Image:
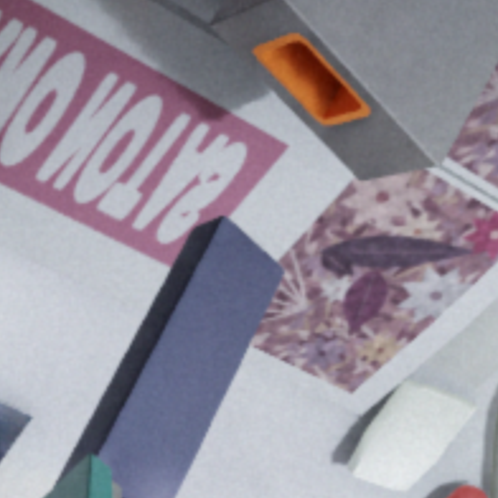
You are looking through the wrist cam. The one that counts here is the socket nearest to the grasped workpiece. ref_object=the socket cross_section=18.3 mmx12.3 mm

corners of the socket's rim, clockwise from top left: [258, 54], [300, 39], [365, 108], [321, 120]
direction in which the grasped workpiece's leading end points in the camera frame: [0.42, -0.79, 0.44]
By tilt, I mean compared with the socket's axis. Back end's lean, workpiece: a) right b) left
a
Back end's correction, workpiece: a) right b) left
b
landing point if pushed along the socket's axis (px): [335, 88]
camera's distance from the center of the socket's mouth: 23.5 cm
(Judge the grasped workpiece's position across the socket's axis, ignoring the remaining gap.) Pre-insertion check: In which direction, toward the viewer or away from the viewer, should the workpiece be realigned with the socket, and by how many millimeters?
Away from the viewer, 2 mm
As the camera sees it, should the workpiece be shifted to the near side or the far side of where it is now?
the far side
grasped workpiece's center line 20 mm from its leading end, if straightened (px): [183, 341]
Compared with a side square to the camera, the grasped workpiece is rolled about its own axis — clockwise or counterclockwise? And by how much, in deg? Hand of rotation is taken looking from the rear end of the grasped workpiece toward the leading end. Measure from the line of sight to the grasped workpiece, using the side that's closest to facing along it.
26 degrees clockwise
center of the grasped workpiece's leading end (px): [239, 248]
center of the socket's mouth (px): [311, 81]
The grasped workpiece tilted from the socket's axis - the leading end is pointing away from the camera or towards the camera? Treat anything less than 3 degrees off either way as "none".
away
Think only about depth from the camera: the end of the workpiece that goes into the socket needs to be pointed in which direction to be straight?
Toward the camera
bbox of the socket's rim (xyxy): [258, 39, 365, 120]
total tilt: 9 degrees
